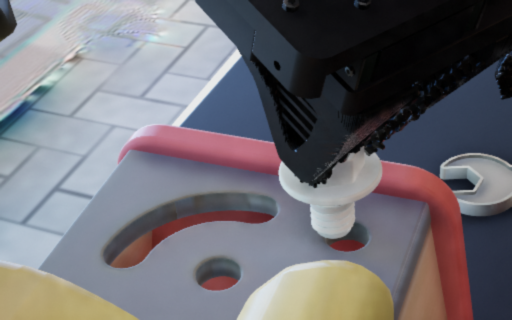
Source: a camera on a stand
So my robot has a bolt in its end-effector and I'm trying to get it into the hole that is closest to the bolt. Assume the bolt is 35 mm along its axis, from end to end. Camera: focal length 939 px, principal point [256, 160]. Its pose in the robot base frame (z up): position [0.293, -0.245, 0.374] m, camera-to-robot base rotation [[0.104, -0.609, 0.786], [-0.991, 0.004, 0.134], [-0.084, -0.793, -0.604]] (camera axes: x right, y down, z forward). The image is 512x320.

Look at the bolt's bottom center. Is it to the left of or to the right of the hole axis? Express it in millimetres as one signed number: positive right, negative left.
-4.5
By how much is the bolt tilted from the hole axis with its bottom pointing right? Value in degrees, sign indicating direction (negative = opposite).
0.6
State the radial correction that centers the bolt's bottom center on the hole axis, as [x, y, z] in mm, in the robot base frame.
[-0.7, -4.5, 0.0]
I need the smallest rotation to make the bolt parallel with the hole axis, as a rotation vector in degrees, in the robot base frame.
[1, -1, 0]
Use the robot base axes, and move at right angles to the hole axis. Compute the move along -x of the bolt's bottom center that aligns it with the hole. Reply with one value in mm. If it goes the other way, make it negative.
0.7
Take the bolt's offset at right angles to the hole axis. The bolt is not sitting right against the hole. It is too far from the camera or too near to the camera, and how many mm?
Too far from the camera, by 1.0 mm.
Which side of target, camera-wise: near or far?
Far.
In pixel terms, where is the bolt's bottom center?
[333, 226]
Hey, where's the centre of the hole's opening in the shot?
[347, 235]
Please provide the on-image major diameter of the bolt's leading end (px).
39 px
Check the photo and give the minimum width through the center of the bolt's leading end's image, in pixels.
26 px
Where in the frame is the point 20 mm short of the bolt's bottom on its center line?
[331, 180]
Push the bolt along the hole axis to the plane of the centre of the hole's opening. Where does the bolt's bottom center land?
[334, 234]
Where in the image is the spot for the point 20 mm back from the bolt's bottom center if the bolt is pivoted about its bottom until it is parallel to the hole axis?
[331, 181]
